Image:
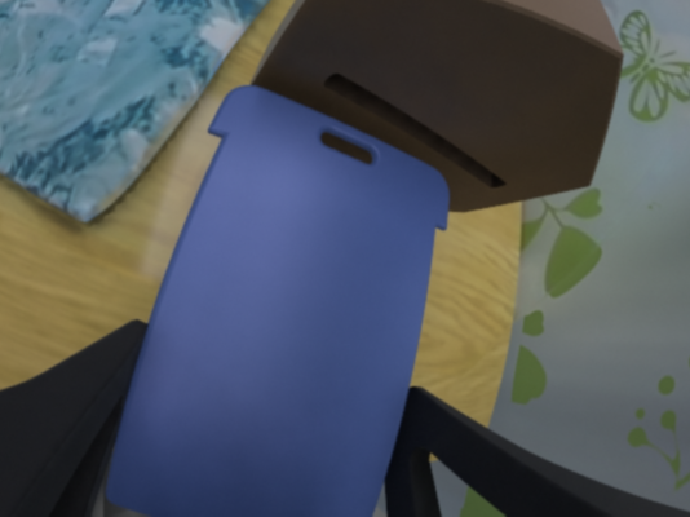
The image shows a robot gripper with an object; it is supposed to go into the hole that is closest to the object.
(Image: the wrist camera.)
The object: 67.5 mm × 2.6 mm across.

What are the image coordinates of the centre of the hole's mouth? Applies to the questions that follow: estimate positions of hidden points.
x=431, y=139
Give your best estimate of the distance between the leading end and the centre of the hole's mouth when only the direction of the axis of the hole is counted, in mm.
6.6 mm
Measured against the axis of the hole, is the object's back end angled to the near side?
yes
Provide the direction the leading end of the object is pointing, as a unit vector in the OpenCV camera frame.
[0.25, -0.88, 0.41]
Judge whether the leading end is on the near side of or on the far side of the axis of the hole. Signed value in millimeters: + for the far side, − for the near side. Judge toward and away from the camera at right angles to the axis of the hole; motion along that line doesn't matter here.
-8.1
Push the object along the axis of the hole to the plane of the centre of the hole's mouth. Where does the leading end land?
x=357, y=109
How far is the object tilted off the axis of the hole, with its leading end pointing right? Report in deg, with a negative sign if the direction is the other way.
-1
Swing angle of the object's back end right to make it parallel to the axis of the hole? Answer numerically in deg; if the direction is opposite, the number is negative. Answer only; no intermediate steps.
-1
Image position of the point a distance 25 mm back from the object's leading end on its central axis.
x=331, y=210
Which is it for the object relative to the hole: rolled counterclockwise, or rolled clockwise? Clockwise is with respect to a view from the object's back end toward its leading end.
counterclockwise
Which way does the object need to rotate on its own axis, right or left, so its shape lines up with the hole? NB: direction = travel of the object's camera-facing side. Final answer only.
right
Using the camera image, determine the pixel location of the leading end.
x=352, y=128
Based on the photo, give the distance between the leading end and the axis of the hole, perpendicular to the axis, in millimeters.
24.1 mm
